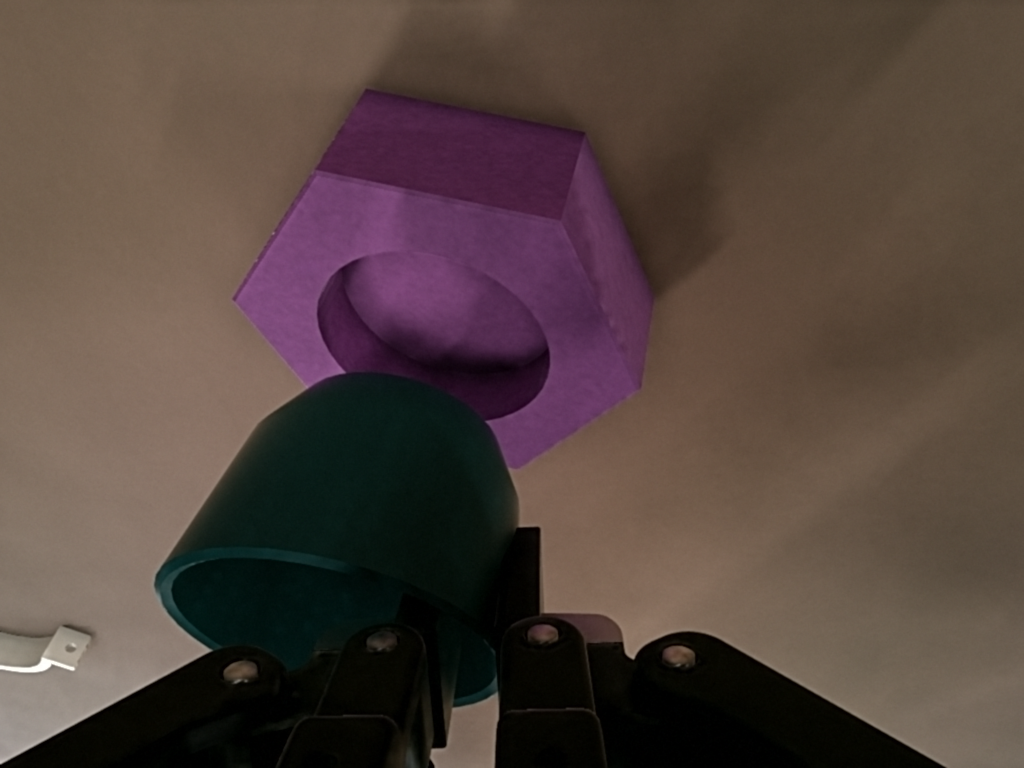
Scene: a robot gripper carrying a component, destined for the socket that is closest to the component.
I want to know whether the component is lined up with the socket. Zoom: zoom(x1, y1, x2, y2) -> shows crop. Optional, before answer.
zoom(170, 100, 760, 690)
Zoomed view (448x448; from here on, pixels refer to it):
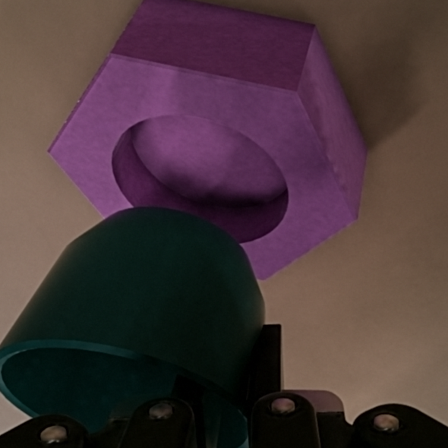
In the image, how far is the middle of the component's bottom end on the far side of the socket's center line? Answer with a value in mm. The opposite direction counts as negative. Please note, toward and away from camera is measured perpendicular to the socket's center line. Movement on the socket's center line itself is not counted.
-6.8
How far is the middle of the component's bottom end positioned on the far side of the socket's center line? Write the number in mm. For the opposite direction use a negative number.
-6.8
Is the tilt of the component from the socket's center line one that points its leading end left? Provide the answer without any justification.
Yes
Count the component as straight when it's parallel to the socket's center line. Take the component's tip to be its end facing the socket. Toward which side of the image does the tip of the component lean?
Left
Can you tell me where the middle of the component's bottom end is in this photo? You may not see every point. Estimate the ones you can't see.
[173, 258]
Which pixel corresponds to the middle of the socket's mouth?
[199, 186]
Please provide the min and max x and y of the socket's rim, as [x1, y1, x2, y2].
[111, 115, 288, 244]
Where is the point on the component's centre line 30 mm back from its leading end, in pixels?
[142, 355]
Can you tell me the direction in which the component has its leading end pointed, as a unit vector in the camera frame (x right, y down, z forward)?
[0.17, -0.76, 0.62]
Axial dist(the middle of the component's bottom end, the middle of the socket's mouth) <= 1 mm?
No
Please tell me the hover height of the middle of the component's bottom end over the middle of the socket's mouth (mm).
33.8 mm
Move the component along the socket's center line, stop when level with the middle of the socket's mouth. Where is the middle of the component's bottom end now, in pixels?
[205, 173]
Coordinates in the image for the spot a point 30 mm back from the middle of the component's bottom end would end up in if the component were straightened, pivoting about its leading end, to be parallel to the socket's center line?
[138, 352]
